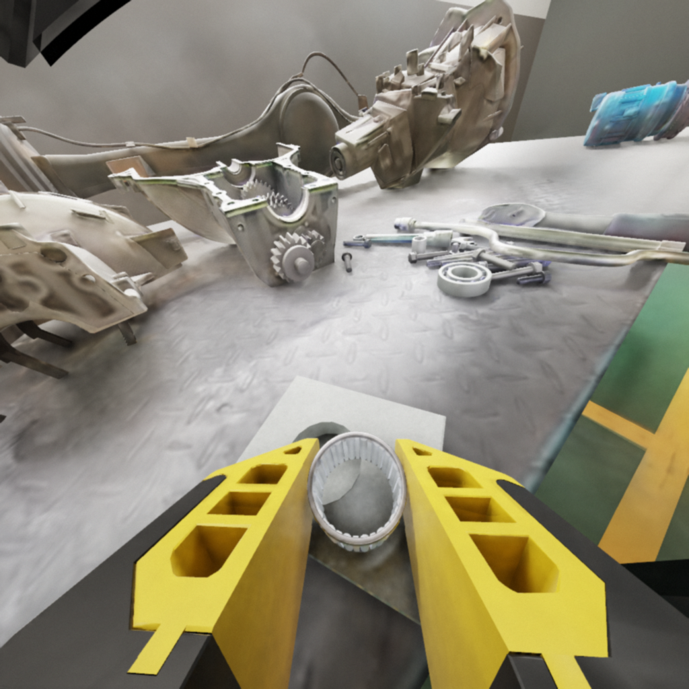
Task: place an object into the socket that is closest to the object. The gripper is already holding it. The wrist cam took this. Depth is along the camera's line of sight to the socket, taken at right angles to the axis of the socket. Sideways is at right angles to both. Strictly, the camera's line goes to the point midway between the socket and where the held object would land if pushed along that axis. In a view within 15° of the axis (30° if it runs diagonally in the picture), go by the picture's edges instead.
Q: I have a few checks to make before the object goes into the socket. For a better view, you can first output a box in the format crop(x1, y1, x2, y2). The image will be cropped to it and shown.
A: crop(210, 329, 570, 689)
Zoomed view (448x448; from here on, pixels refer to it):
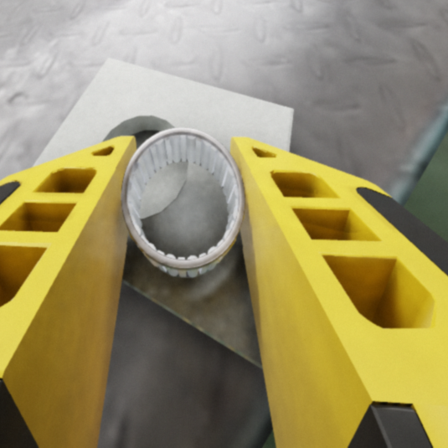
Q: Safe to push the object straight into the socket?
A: No. Tilt the object's top 4 degrees to the left, pivoting on its leading end. Shift the object 6.5 mm to the left and 22.5 mm away from the viewer. Then guide it straight in.
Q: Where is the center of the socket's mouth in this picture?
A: (140, 160)
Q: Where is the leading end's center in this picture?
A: (183, 209)
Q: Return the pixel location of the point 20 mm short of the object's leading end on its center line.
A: (182, 189)
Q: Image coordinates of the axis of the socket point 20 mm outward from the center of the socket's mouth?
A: (128, 137)
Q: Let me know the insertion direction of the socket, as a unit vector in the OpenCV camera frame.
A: [0.13, 0.73, 0.68]
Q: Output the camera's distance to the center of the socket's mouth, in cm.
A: 11.7 cm
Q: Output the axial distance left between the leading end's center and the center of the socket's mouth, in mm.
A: 4.6 mm
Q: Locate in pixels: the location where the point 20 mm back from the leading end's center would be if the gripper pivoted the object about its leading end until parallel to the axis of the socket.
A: (177, 190)
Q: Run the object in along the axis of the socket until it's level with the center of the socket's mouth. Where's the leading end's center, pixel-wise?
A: (185, 213)
